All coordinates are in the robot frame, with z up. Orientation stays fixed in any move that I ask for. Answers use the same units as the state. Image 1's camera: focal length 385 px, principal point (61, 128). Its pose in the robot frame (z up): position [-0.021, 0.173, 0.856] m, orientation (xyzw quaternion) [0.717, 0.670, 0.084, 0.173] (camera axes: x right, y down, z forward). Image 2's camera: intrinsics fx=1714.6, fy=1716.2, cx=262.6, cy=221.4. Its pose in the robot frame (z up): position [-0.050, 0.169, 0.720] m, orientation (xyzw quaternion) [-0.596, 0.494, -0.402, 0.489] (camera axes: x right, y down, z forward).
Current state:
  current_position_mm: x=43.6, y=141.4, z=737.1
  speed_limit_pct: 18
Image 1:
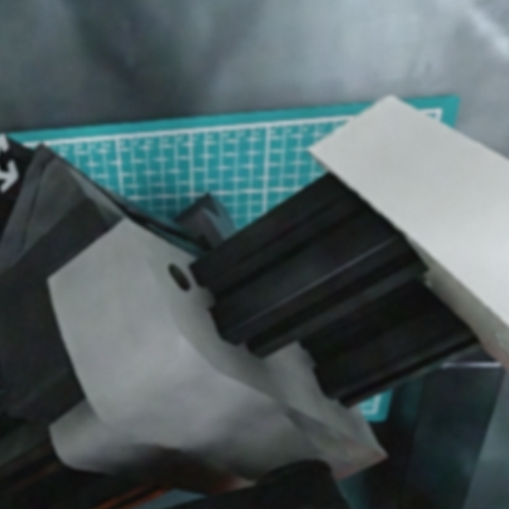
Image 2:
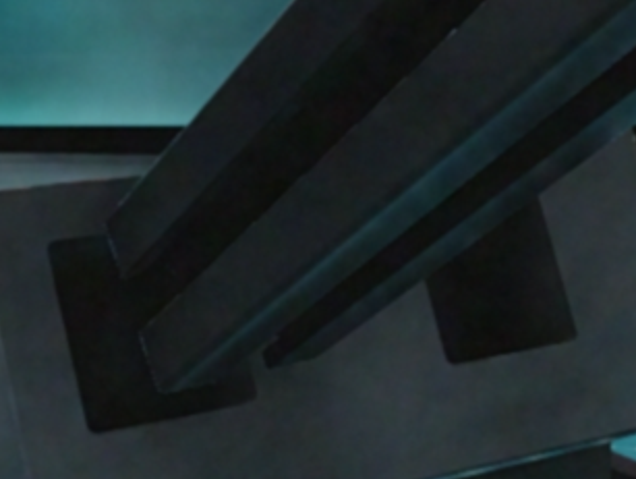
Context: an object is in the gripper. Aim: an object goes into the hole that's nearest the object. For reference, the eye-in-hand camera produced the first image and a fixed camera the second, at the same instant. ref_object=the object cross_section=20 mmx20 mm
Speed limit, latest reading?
18%
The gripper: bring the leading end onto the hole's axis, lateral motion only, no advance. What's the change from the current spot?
x=0.0, y=-0.1, z=-0.2
